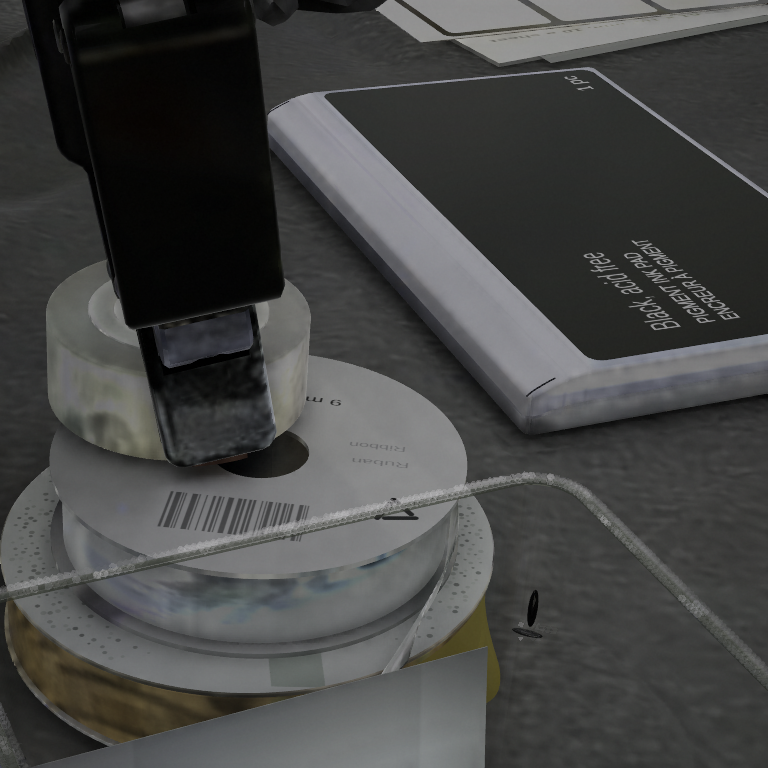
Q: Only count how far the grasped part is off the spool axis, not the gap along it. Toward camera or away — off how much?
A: 20.1 mm away from the camera.

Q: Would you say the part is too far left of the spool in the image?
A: Yes

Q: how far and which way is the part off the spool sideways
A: 16.6 mm left
